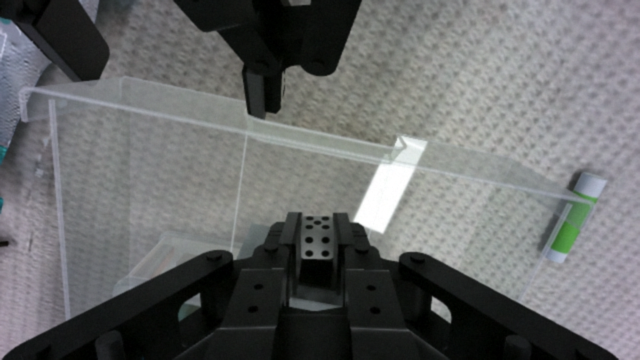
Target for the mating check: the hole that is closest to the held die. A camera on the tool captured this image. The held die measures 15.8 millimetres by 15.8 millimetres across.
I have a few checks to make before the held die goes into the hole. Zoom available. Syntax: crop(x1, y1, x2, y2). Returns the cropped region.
crop(260, 220, 360, 320)
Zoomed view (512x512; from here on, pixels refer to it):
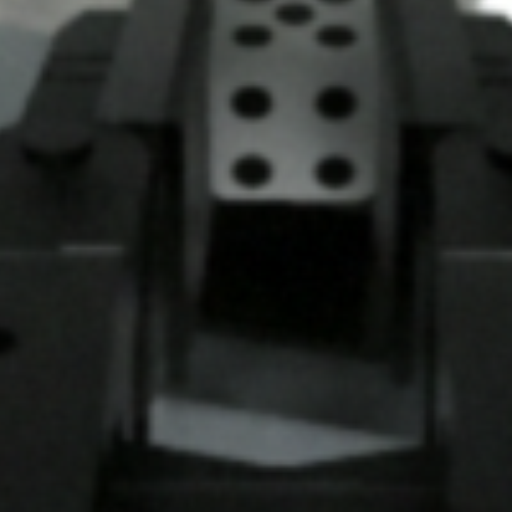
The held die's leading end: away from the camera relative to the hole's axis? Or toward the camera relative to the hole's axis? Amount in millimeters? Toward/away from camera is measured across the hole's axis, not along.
5.8 mm away
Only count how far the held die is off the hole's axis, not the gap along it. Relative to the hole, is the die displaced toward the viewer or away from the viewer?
Away from the viewer
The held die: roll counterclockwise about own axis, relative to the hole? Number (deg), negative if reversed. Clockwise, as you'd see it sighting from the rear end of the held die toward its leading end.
0.6
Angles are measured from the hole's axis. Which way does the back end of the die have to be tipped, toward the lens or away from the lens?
Away from the lens
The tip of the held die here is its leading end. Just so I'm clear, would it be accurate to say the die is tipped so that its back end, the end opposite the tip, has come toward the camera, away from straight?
Yes
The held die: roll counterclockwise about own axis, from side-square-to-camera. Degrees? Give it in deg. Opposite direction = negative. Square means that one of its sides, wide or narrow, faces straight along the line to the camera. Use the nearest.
-0.1
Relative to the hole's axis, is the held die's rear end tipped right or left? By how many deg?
11.1° left
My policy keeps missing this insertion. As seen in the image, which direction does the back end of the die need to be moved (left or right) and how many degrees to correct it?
Right, 11.1 degrees
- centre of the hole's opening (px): [280, 260]
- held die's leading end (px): [293, 156]
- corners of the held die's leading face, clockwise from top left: [216, 107], [372, 108], [378, 209], [207, 208]
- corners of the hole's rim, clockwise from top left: [179, 177], [383, 216], [392, 353], [162, 311]
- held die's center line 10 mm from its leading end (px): [294, 67]
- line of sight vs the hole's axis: 54.8°
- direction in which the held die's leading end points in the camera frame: [-0.01, 0.91, 0.42]
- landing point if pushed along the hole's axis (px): [277, 222]
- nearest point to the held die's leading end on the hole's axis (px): [297, 192]
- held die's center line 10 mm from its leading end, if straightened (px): [316, 65]
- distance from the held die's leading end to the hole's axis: 5.9 mm
